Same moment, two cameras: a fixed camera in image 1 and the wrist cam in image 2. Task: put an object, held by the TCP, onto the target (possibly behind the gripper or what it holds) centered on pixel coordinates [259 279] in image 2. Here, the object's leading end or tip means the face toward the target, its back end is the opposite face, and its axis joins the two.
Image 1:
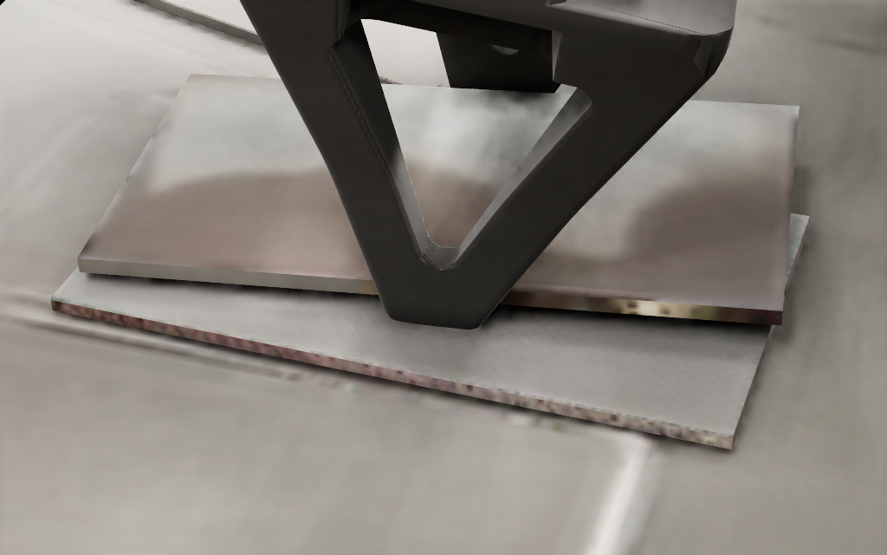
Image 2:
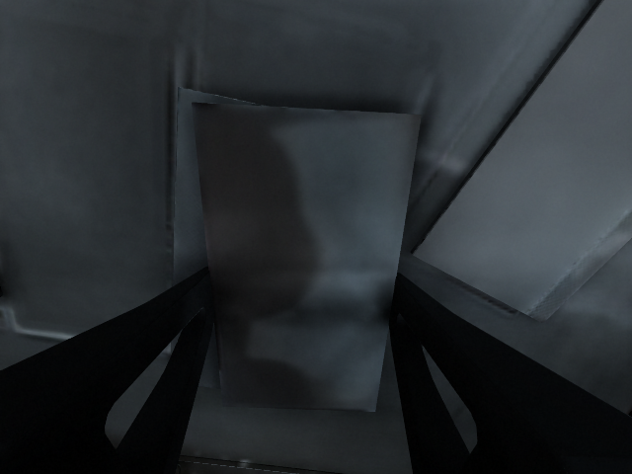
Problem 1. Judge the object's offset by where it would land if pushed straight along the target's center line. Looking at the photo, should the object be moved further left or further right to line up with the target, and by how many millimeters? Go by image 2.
Further left, 15.6 mm

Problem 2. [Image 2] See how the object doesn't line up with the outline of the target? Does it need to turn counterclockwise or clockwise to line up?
clockwise

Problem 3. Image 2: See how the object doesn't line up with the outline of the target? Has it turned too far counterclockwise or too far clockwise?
counterclockwise
